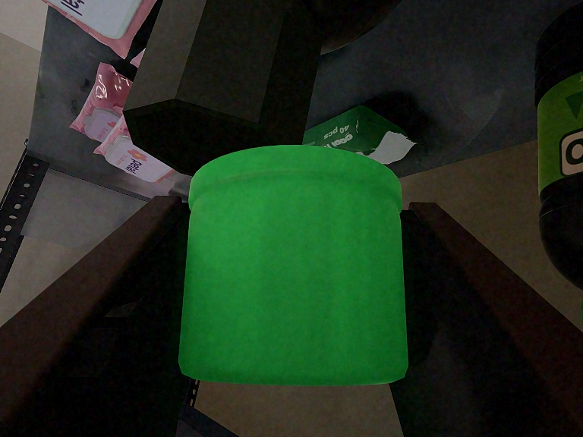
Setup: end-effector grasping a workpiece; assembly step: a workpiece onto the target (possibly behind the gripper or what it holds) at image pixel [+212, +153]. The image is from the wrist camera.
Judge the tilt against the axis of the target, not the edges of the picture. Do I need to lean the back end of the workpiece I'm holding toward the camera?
No.
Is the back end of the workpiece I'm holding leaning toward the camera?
Yes.
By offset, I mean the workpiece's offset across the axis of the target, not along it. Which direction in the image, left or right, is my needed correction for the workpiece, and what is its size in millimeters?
Left, 13.0 mm
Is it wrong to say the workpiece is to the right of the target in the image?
No
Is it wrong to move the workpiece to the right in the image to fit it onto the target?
Yes
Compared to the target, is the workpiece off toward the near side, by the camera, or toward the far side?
Toward the far side, 1.9 mm.
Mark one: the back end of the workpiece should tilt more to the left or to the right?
left
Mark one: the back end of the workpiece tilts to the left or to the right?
right
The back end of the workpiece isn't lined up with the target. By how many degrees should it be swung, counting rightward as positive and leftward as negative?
-9°
